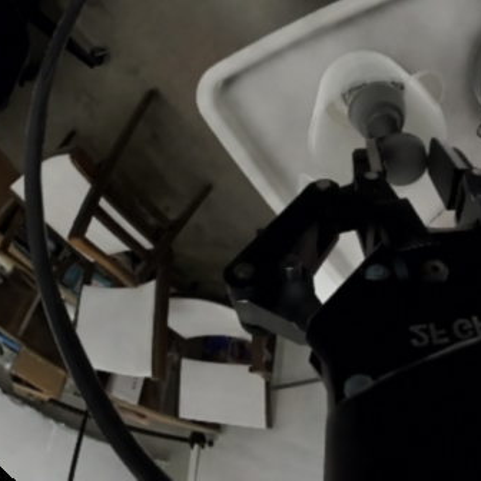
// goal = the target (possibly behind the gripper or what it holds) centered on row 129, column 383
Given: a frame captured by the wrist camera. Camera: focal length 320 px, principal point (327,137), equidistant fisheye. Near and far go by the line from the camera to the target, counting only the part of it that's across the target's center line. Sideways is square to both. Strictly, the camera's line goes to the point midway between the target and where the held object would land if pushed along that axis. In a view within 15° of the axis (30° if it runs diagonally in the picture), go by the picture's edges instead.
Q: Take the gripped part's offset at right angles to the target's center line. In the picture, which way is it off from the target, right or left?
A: right

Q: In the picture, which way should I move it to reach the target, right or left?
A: left

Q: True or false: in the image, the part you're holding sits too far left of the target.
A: False

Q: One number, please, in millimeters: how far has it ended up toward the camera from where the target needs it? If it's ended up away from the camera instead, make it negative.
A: -6 mm

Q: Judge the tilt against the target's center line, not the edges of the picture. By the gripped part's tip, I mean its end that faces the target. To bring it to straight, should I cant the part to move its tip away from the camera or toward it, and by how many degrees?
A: Tip toward the camera, 8°

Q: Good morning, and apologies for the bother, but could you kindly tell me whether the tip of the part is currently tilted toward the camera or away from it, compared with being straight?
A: Away
